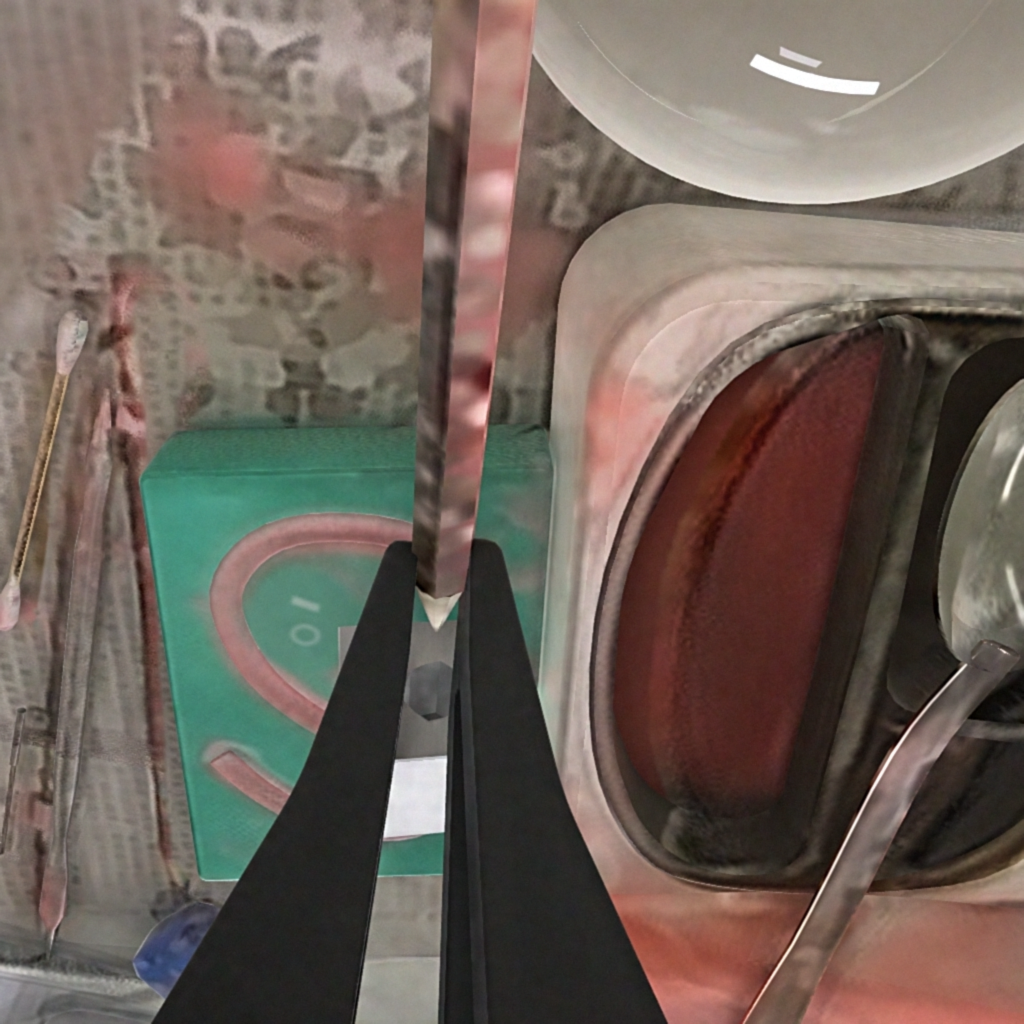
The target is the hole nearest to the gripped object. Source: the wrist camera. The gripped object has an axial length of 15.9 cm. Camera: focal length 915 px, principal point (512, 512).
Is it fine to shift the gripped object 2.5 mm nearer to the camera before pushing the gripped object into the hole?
Not yet. Swing the gripped object's tail end 7° nearer to the camera, pivoting on its leading end. Then make that move, and guide it straight in.
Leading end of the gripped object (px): (436, 629)
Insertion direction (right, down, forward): [-0.11, 0.55, 0.83]
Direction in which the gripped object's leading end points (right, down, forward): [-0.11, 0.65, 0.75]
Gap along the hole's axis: 14.2 mm
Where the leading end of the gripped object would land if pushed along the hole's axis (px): (432, 673)
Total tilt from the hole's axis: 7°
